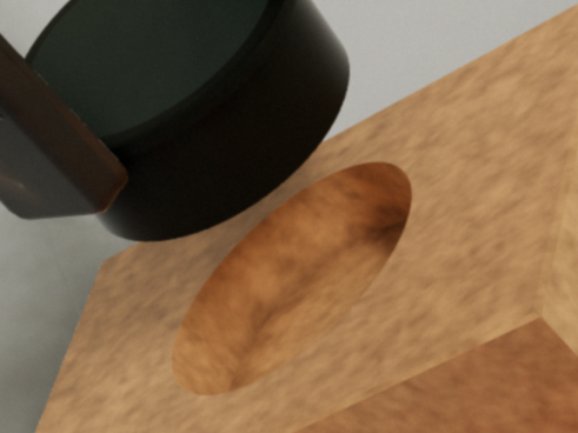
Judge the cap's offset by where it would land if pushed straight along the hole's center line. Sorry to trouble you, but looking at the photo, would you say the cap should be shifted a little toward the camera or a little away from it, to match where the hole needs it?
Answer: toward
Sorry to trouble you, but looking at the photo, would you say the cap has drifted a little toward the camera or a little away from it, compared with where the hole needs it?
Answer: away
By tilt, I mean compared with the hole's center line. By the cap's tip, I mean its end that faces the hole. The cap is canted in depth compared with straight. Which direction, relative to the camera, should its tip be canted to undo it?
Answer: Toward the camera
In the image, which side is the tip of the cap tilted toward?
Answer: Left
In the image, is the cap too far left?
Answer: No
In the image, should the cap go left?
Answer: Yes
